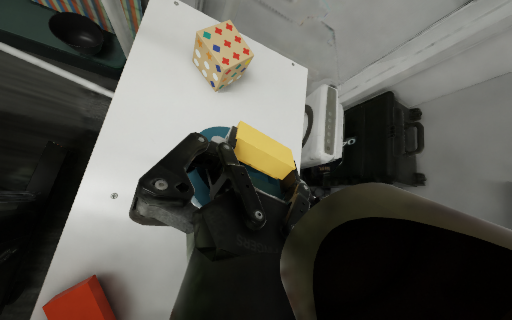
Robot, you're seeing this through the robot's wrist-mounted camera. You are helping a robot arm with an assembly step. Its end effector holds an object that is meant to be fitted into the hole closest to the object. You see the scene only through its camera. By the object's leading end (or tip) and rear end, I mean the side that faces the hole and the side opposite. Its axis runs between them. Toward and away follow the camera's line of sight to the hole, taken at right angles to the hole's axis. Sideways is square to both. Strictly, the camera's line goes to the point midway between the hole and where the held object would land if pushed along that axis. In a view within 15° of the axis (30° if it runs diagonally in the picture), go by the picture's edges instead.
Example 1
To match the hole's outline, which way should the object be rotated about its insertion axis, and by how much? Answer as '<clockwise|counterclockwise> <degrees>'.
counterclockwise 6.1
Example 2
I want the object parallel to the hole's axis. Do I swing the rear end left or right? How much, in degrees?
Left, 0.7 degrees
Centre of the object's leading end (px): (254, 160)
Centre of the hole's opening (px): (250, 165)
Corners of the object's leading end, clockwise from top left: (231, 140), (276, 164), (278, 180), (227, 155)
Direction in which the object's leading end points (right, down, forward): [-0.53, 0.65, 0.54]
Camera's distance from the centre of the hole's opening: 18.6 cm
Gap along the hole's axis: 7 mm
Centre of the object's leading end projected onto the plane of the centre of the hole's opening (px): (251, 164)
